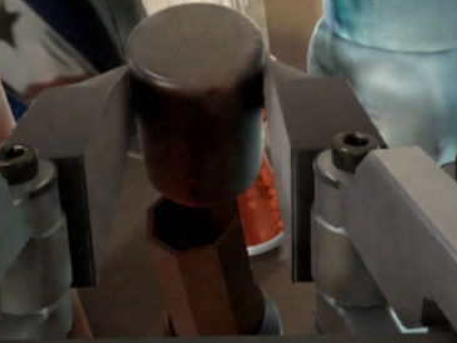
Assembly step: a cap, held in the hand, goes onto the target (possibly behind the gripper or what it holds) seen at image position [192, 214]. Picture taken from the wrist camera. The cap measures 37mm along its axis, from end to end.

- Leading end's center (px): (202, 156)
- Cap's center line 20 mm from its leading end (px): (197, 97)
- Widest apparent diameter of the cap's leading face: 119 px
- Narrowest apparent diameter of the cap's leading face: 94 px
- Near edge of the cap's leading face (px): (214, 206)
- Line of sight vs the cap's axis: 40.1°
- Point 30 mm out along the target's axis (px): (166, 112)
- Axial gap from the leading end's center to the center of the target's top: 1.0 cm
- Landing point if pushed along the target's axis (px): (209, 187)
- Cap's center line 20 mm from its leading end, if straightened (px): (186, 88)
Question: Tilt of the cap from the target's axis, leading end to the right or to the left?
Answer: Left
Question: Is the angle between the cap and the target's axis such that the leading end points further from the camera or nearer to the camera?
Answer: Further
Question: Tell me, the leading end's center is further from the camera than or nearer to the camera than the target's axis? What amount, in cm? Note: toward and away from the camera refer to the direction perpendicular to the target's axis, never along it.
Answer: 0.7 cm further
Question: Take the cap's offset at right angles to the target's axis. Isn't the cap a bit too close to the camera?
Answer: No
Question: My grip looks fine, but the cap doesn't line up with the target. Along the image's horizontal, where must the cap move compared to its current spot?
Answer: To the left of it.
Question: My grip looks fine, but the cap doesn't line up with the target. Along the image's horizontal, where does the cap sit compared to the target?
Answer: To the right of it.
